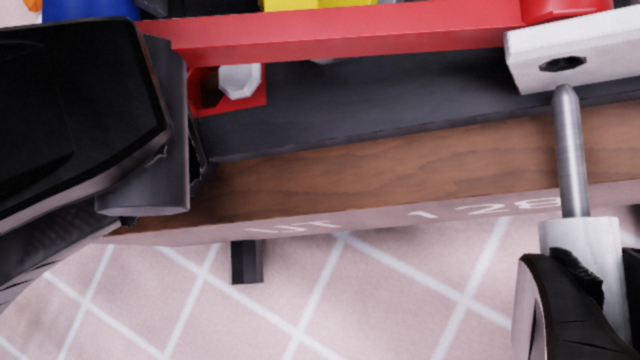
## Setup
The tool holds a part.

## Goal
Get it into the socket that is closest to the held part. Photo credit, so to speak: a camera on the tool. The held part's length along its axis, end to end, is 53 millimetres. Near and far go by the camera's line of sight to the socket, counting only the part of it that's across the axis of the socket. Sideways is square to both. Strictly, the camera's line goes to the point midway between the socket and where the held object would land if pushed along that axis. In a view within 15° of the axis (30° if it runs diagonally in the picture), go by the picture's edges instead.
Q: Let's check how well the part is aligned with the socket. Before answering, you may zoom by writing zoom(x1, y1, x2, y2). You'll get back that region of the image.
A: zoom(400, 10, 640, 250)
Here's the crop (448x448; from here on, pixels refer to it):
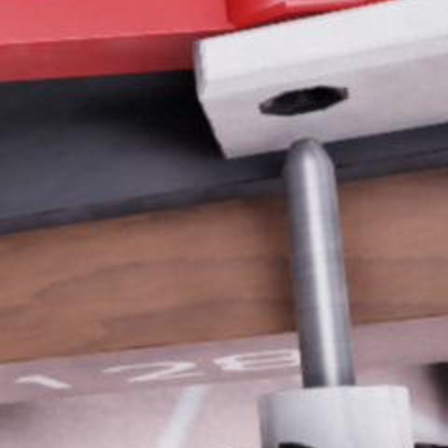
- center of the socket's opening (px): (302, 100)
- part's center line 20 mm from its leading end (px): (323, 330)
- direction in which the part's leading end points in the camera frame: [-0.04, -0.99, 0.15]
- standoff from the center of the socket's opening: 1.2 mm
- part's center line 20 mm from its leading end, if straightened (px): (328, 330)
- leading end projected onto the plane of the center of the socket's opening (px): (303, 129)
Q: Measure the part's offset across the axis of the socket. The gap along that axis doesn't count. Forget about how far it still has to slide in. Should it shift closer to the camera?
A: Yes
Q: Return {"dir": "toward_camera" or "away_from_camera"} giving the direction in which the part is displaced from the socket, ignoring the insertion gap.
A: {"dir": "away_from_camera"}
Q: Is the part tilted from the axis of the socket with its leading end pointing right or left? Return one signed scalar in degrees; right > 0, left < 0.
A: 1.3
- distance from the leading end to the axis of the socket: 10.0 mm
